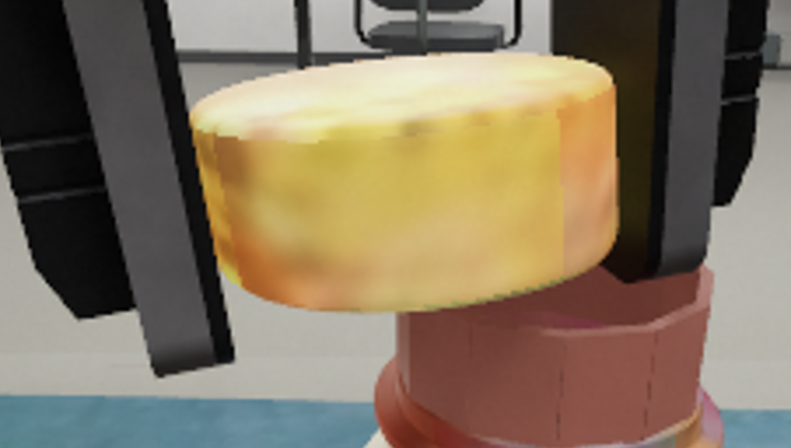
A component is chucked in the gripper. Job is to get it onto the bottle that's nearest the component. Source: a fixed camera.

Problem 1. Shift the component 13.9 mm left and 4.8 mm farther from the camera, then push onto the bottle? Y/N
No. That move goes the wrong way. Tilt the component's top 4° right, pivoting on its bottom. Shift the component 13.9 mm right and 4.8 mm farther from the camera. Then push it straight on.
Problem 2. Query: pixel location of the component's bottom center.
(419, 245)
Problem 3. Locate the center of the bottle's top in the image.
(555, 265)
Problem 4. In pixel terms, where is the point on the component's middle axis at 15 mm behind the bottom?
(406, 93)
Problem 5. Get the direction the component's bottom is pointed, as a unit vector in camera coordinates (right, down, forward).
[0.07, 0.92, 0.40]
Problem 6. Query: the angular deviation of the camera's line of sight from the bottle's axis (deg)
68°
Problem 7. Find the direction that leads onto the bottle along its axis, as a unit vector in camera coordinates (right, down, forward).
[-0.01, 0.92, 0.40]
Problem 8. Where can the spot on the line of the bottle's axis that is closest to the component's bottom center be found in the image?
(557, 232)
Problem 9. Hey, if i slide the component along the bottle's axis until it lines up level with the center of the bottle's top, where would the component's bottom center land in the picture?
(419, 279)
